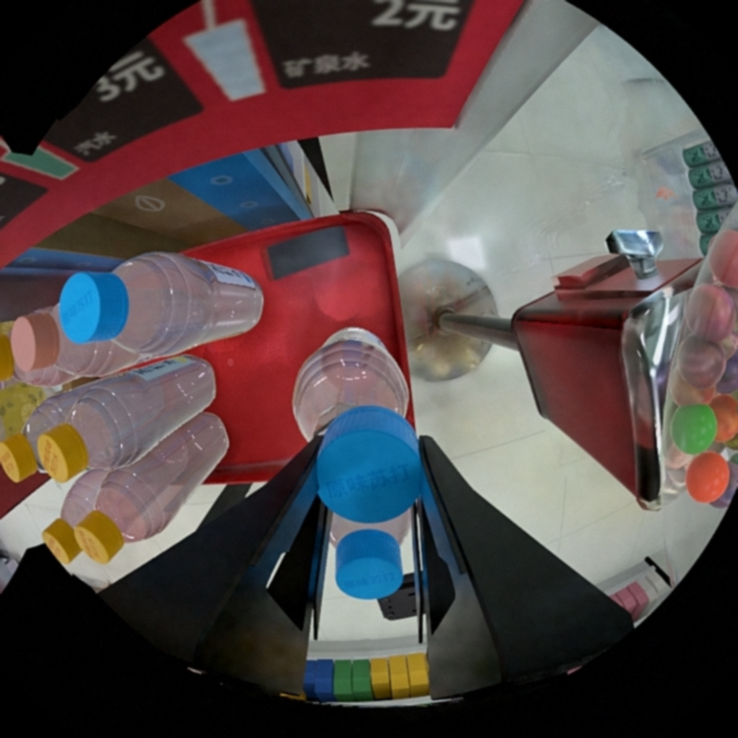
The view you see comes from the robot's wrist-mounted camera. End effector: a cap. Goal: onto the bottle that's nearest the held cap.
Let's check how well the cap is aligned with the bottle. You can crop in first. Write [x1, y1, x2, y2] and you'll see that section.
[200, 340, 410, 550]
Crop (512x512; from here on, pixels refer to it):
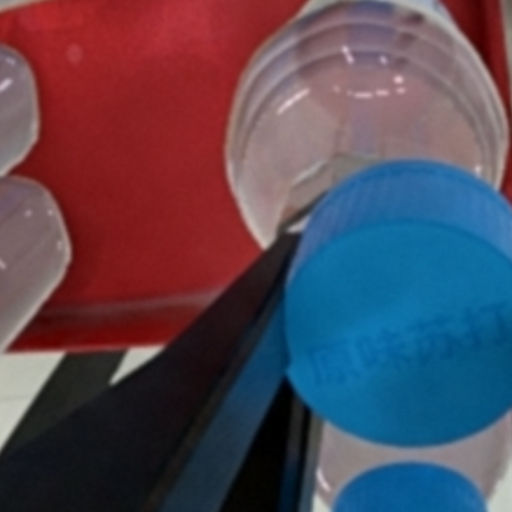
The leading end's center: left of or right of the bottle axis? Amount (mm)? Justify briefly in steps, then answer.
Leading end at (414, 272), bottle at (356, 269)
Gap along the axis ≈ 8.3 mm
Pushed straight on, it lands at (412, 247)
Its miss has a component of 56.1 px right
Scale that way ≈ 7.03 px/mm
Offset = 56.1 / 7.03 = 8.0 mm
So: 8.0 mm right
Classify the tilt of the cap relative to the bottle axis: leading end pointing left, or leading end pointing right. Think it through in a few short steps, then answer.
Leading end at (414, 272)
10 mm back along its center line: (412, 307)
If it were straight, that would be at (417, 307)
The difference has a component of 5.4 px left
At about 8.31 px/mm, that's 5.4 / 8.31 = 0.6 mm
Its tail end leans asin(0.6 / 10) = 3° that way, so its leading end points right
So: right
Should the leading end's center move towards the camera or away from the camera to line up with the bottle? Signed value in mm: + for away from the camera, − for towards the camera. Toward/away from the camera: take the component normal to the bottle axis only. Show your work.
Leading end at (414, 272), bottle at (356, 269)
Gap along the axis ≈ 8.3 mm
Pushed straight on, it lands at (412, 247)
Its miss has a component of 22.2 px towards the camera
Scale that way ≈ 6.36 px/mm
Offset = 22.2 / 6.36 = 3.5 mm
So: 3.5
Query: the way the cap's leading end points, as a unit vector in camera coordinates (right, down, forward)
[0.03, -0.18, 0.98]
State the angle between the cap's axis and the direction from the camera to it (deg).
25
